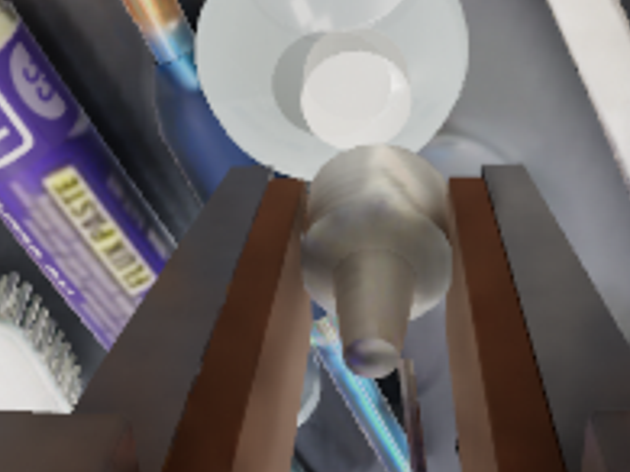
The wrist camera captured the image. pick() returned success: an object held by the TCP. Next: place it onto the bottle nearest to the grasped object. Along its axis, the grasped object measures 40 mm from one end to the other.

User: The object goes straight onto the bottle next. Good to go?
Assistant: Not yet. Tilt the object's back end 4.7° right and 2.3° towards the camera, pivoting on its leading end. Move the object 1.2 mm left and 9.1 mm towards the camera. Then slide it straight on.
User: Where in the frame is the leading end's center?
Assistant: [378, 205]
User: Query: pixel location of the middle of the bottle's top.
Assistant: [356, 102]
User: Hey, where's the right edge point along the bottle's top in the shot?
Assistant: [412, 98]
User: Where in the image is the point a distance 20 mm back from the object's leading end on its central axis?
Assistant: [370, 360]
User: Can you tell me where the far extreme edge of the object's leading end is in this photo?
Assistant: [383, 262]
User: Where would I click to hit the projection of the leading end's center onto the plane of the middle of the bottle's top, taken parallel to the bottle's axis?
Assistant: [377, 190]
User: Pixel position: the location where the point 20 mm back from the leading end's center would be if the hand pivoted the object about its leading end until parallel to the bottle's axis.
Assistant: [392, 351]
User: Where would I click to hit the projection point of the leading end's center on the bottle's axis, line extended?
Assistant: [357, 115]
